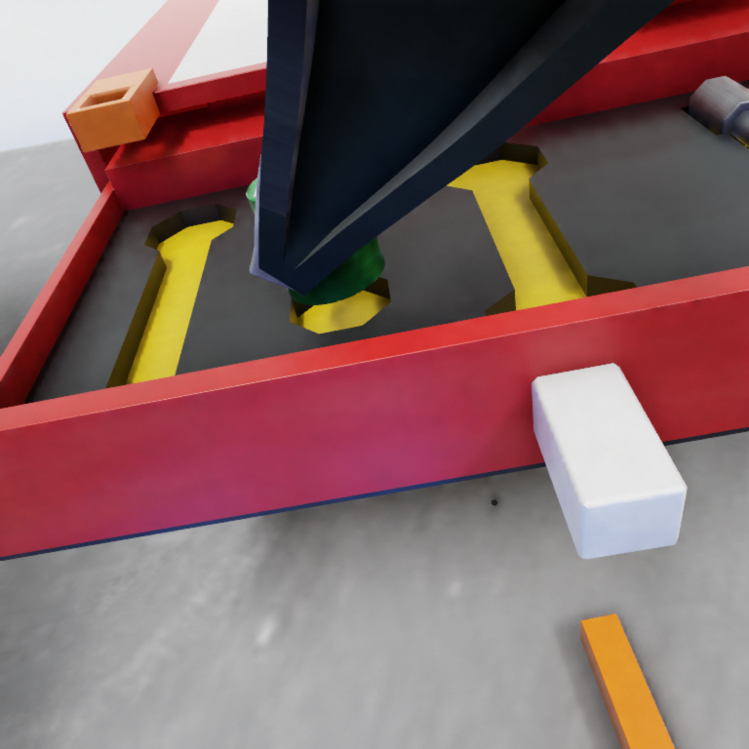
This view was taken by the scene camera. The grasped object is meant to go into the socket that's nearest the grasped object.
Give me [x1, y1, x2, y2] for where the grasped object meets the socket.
[170, 190, 420, 440]
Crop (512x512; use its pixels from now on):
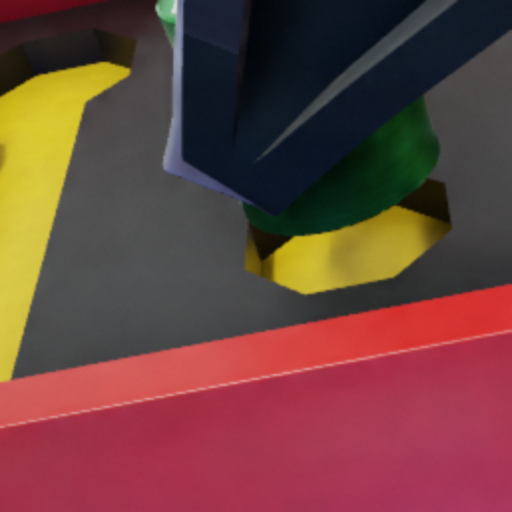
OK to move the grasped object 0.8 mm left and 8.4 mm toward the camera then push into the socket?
No. That move goes the wrong way. Tilt the grasped object's top 6° right and 3° toward the camera, pivoting on its leading end. Move the grasped object 0.8 mm left and 8.4 mm away from the camera. Then guide it straight in.
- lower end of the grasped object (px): (341, 177)
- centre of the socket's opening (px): (346, 226)
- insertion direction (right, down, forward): [0.19, 0.75, 0.63]
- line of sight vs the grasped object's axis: 63°
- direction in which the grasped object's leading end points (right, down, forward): [0.29, 0.76, 0.58]
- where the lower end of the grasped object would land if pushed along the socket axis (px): (364, 263)
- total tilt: 7°
